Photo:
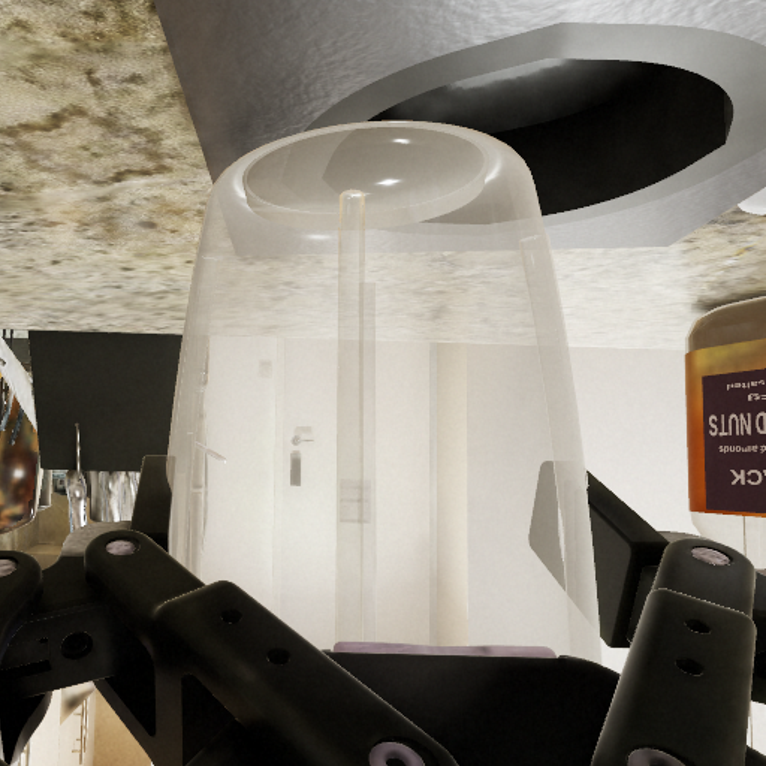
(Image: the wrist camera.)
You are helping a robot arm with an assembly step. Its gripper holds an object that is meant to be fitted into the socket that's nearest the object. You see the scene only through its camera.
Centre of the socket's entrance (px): [508, 162]
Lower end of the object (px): [361, 177]
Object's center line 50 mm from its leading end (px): [361, 404]
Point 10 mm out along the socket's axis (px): [509, 208]
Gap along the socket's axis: 1.7 mm
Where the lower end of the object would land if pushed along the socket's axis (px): [361, 169]
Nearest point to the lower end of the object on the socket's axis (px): [508, 170]
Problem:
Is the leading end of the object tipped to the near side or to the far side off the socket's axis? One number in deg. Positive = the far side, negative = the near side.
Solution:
-3
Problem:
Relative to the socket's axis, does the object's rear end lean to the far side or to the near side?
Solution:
Far side
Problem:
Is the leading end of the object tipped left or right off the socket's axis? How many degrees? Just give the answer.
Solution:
0°
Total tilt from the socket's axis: 3°
